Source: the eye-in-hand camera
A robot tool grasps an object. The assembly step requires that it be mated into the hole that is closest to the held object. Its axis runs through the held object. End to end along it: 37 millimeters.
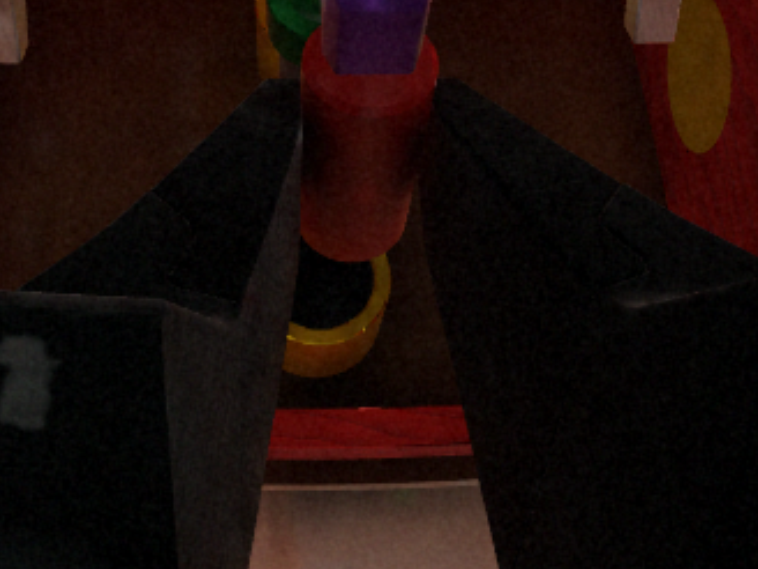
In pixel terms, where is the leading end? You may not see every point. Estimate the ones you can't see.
x=350, y=216
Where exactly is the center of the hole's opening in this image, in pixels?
x=320, y=277
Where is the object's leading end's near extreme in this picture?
x=344, y=264
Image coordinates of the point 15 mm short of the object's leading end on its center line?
x=359, y=150
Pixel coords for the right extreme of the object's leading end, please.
x=405, y=221
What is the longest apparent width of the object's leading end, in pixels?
110
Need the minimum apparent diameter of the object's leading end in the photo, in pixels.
94
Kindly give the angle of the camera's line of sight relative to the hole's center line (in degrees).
21
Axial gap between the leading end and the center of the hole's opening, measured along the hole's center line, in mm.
16.8 mm
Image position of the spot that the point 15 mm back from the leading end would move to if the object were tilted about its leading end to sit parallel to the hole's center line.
x=358, y=162
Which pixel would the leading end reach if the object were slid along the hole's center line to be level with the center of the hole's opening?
x=343, y=263
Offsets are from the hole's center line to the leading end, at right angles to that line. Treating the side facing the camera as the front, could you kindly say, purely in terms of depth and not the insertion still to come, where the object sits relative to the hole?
Behind it
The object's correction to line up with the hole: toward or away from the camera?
Toward
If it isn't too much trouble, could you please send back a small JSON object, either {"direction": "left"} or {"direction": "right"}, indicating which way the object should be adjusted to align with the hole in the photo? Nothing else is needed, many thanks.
{"direction": "left"}
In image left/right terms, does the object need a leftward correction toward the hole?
Yes
